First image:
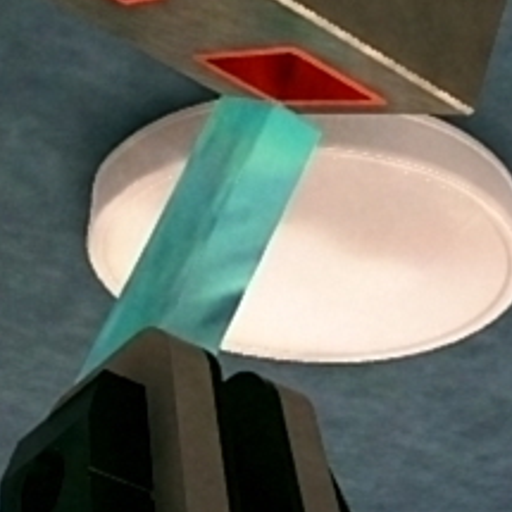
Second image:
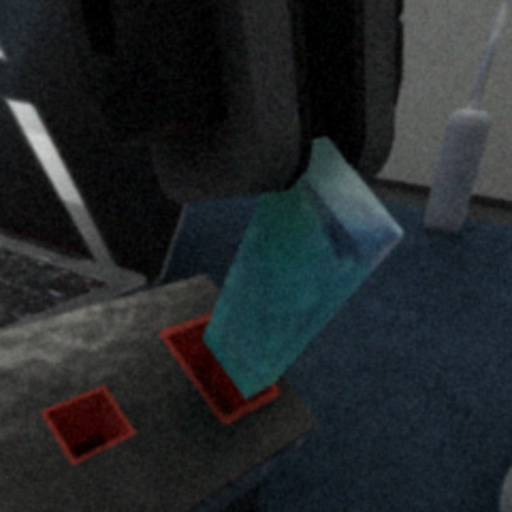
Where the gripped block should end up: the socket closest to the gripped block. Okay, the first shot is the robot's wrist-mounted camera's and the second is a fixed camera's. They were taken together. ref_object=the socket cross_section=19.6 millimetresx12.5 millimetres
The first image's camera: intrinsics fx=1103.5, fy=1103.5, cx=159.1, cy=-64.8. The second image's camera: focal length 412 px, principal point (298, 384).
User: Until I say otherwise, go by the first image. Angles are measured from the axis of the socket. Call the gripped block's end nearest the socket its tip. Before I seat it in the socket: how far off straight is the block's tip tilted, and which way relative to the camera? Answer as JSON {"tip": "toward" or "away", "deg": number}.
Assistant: {"tip": "toward", "deg": 3}
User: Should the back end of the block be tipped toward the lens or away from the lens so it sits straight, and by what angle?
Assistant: Toward the lens, 3°
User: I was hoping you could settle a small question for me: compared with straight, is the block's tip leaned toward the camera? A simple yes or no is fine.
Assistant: Yes
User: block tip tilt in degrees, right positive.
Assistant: 6
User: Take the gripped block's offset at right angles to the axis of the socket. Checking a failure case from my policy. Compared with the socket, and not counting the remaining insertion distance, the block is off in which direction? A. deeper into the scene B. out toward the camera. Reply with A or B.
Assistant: A
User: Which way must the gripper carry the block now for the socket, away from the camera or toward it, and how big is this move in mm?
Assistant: Toward the camera, 3 mm.
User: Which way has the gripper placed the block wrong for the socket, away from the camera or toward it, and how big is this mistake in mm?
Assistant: Away from the camera, 3 mm.
